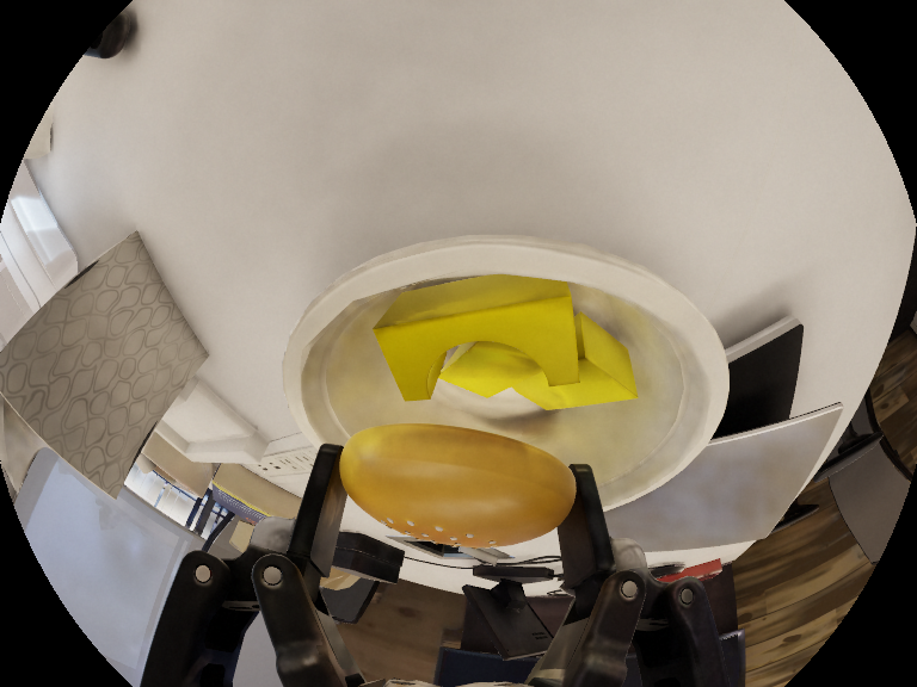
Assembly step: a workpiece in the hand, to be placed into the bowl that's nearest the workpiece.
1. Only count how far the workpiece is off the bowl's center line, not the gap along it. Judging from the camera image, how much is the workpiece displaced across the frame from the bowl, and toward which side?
13.2 mm toward the left
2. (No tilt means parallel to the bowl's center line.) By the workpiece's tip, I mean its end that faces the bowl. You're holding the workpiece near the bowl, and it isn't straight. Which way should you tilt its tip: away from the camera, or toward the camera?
away
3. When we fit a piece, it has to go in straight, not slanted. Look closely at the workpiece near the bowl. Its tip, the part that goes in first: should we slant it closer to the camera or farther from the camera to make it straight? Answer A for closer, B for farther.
B
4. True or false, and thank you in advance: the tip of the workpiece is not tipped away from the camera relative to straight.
True
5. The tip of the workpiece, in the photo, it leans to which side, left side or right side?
right
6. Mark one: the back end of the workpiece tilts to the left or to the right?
left
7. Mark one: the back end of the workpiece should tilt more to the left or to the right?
right
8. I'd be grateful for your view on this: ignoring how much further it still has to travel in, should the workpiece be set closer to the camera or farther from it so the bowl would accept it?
farther
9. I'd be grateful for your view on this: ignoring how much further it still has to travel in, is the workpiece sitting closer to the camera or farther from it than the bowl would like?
closer
